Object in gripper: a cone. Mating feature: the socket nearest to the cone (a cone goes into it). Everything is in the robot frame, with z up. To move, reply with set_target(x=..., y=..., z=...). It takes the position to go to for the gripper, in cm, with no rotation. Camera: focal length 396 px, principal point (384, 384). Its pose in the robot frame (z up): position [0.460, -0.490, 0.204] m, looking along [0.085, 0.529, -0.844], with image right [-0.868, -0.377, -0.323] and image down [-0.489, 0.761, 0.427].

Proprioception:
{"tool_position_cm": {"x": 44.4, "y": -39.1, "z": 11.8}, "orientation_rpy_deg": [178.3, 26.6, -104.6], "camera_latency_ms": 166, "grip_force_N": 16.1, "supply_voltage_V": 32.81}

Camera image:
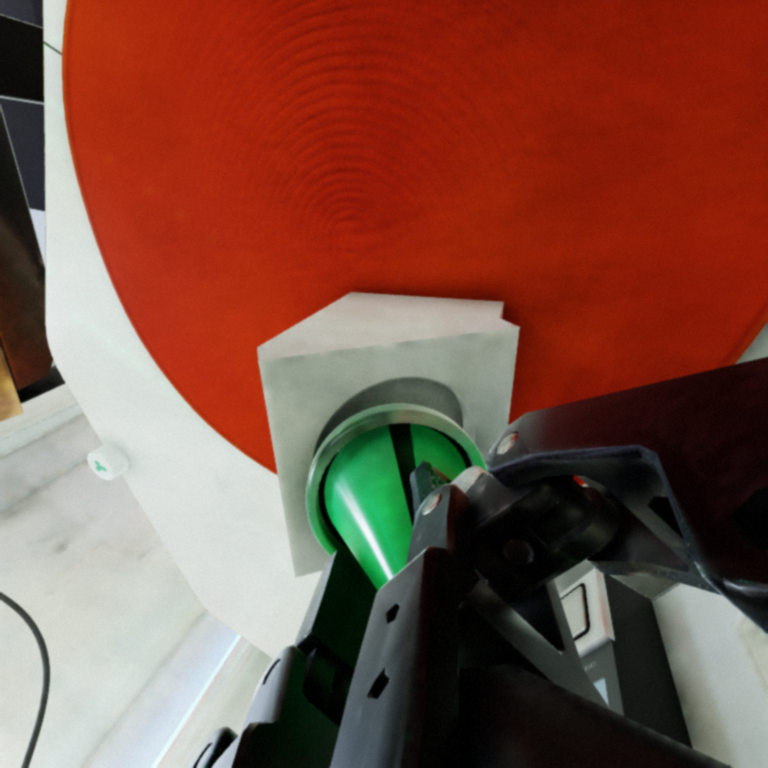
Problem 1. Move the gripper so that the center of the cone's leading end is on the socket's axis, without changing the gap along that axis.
set_target(x=44.4, y=-39.9, z=11.5)

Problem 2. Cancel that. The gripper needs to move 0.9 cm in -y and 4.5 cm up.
set_target(x=44.4, y=-40.0, z=16.3)
